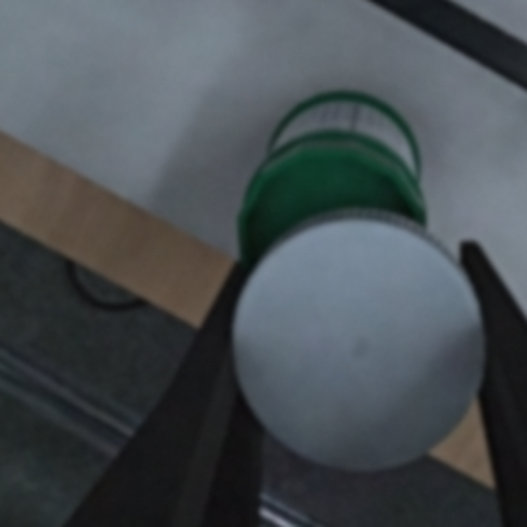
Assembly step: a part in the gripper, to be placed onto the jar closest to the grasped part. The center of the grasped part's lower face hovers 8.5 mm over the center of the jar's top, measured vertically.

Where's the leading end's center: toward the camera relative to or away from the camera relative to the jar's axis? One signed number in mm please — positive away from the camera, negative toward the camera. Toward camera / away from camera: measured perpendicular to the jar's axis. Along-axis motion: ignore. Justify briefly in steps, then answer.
Leading end at [359, 326], jar at [330, 240]
Gap along the axis ≈ 8.5 mm
Pushed straight on, it lands at [360, 303]
Its miss has a component of 59.1 px away from the camera
Scale that way ≈ 5.08 px/mm
Offset = 59.1 / 5.08 = 11.6 mm
=> +11.6
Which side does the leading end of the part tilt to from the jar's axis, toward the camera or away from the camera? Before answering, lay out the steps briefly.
Leading end at [359, 326]
10 mm back along its center line: [356, 348]
If it were straight, that would be at [357, 358]
The difference has a component of 10.0 px toward the camera
At about 5.76 px/mm, that's 10.0 / 5.76 = 1.7 mm
Its rear end leans asin(1.7 / 10) = 10° that way, so its leading end points away from the camera
=> away
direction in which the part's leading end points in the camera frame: [0.08, -0.01, 1.00]
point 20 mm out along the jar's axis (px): [322, 290]
